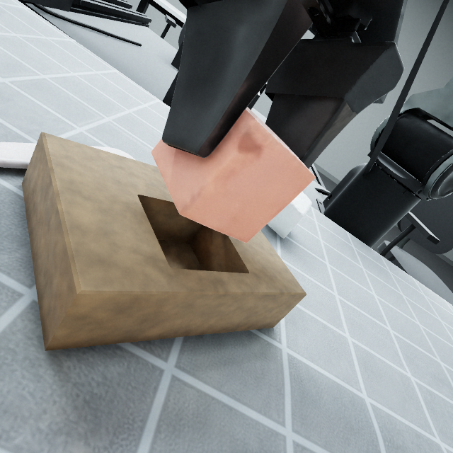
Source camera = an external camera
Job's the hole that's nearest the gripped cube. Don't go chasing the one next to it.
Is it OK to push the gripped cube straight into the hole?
No. Swing the gripped cube's tail end 8° to the left and 6° nearer to the camera, pivoting on its lower end. Twist it 3° anticlockwise, as seen from its tail end. Move the gripped cube 6.1 mm to the right and 0.9 mm nearer to the camera. Then slide it straight in.
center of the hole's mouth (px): (195, 234)
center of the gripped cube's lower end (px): (199, 199)
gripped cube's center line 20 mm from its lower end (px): (236, 159)
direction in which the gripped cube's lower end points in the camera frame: [-0.67, 0.67, 0.31]
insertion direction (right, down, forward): [-0.55, 0.72, 0.42]
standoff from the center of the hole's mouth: 12.7 mm
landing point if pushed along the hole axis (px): (182, 224)
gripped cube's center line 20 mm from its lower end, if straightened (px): (229, 155)
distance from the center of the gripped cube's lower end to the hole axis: 6.2 mm
